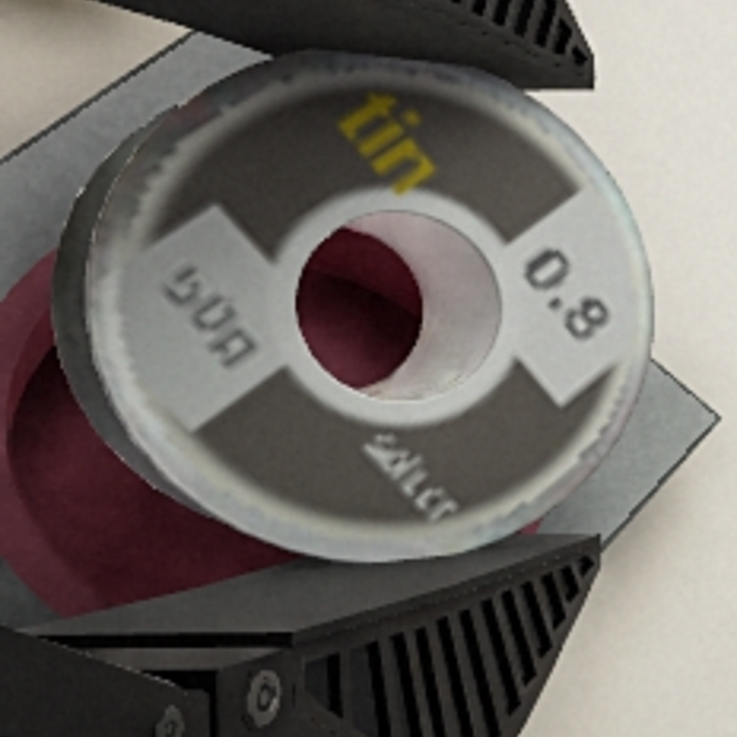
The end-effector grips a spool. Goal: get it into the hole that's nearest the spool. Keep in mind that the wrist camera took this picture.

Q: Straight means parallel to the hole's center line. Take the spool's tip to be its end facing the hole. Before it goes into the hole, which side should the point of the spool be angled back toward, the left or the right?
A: It should be angled back toward the right.
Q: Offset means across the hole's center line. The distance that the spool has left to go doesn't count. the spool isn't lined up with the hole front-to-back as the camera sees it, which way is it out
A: back, away from the camera
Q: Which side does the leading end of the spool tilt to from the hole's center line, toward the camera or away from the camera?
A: Away
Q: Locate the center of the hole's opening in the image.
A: (286, 424)
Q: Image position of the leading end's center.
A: (332, 308)
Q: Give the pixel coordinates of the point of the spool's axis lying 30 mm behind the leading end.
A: (402, 311)
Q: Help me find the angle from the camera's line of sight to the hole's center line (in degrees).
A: 17 degrees
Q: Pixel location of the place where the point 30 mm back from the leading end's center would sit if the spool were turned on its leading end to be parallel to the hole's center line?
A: (371, 220)
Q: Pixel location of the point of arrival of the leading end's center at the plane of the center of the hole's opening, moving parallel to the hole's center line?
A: (314, 348)
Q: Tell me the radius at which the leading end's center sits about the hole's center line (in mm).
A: 10.9 mm
